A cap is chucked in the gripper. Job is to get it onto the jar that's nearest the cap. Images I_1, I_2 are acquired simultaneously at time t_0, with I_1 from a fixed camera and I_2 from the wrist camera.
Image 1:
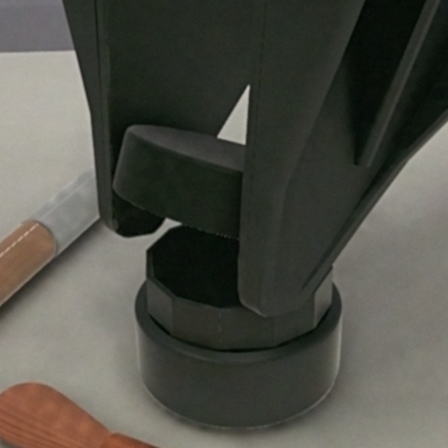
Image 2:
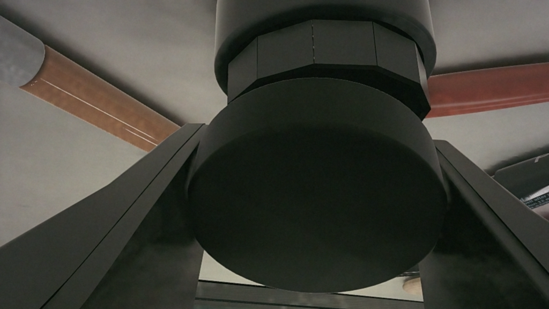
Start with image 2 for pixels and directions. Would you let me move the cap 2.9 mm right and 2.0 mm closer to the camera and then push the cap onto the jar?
Not yet. Swing the cap's back end 2° right and 23° farther from the camera, pivoting on its leading end. Then make that move, and push it straight on.
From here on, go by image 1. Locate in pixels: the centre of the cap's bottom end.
[221, 213]
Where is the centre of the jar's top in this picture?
[237, 258]
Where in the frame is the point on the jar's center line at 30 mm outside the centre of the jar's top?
[237, 133]
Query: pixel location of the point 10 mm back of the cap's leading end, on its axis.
[232, 168]
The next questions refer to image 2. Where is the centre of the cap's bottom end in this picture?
[314, 174]
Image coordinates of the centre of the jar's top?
[326, 119]
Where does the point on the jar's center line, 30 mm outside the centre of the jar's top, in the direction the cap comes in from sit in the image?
[334, 266]
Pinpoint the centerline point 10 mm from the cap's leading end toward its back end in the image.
[313, 212]
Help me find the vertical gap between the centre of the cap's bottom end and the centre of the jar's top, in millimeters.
11.1
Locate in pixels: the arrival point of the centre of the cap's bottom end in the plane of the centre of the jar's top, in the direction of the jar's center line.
[312, 124]
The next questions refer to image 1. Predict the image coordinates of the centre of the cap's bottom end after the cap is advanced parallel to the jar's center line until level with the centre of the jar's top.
[221, 257]
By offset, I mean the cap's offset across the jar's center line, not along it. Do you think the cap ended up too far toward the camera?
No
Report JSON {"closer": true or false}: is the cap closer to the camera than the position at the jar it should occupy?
{"closer": false}
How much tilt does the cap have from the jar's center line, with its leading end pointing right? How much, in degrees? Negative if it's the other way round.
-15
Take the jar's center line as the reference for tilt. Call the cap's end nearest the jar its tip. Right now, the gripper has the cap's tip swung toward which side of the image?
Left
